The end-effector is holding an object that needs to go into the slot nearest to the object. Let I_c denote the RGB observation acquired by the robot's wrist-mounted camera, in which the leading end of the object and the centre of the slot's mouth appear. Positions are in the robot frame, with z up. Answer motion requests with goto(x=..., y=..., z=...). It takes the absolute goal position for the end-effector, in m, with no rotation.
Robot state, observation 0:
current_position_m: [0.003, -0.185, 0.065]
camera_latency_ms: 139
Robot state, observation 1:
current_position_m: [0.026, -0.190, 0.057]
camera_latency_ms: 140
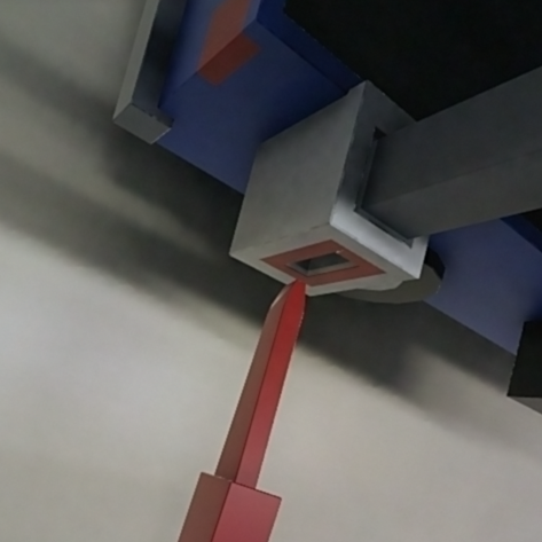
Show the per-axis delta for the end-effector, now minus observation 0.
[0.023, -0.005, -0.008]
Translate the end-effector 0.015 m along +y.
goto(x=0.026, y=-0.175, z=0.057)
